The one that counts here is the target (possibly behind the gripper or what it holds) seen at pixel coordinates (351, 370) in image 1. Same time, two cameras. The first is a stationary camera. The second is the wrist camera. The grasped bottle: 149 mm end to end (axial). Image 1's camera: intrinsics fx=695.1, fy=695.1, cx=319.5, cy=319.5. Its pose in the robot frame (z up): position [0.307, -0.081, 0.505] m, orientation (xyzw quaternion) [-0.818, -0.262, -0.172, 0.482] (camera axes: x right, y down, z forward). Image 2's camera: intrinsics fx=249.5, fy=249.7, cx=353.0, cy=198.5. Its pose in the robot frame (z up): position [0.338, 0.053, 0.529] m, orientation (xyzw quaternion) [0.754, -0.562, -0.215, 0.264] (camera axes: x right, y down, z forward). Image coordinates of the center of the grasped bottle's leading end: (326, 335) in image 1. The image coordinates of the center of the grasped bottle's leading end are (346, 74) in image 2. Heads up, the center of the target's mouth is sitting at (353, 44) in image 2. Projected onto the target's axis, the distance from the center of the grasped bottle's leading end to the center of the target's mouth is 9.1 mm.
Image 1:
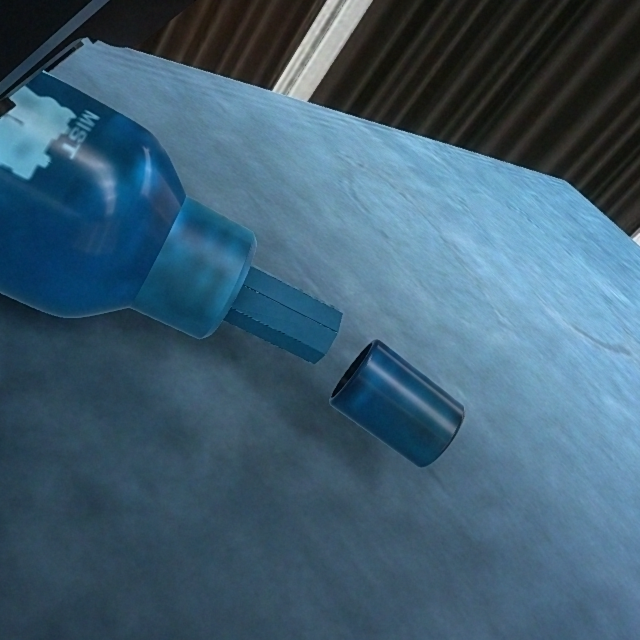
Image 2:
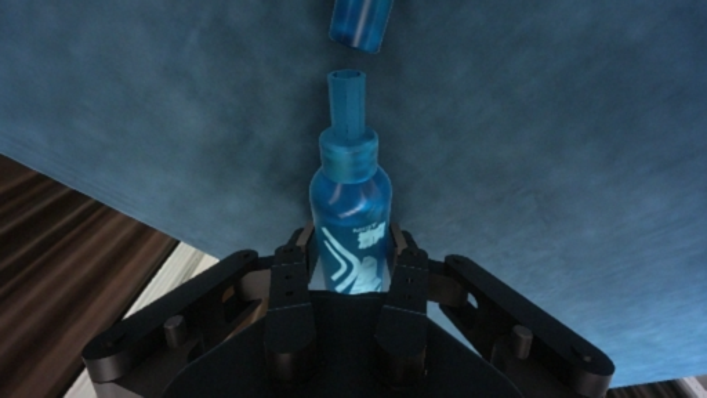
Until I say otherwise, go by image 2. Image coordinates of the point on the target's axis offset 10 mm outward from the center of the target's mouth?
(346, 74)
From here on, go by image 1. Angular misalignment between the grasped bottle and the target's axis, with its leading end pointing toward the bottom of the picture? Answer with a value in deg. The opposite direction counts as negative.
-10
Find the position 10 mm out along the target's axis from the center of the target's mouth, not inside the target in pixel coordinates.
(315, 343)
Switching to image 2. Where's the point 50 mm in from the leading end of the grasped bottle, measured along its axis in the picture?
(350, 184)
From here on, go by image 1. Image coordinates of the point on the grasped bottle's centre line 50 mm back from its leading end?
(110, 227)
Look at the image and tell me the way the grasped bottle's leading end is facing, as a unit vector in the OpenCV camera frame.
[0.86, 0.43, 0.28]
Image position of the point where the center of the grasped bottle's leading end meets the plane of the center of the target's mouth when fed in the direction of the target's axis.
(359, 360)
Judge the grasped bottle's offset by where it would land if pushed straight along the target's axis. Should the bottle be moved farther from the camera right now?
Yes
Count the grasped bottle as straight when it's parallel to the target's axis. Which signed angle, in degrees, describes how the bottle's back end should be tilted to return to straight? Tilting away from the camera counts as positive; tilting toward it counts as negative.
+14°
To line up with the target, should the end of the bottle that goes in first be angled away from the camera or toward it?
toward
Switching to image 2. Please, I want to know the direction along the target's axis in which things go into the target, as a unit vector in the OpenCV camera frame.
[0.28, -0.73, -0.62]
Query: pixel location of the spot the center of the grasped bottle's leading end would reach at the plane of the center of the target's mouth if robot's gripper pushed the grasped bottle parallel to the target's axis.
(353, 46)
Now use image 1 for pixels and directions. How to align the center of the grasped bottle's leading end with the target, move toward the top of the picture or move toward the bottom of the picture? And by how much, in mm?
Down, 2.7 mm
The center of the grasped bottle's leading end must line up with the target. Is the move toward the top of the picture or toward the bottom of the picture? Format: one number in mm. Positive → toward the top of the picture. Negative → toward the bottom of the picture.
-2.7
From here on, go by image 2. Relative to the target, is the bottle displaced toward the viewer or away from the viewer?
Toward the viewer
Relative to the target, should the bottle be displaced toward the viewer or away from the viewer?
Away from the viewer
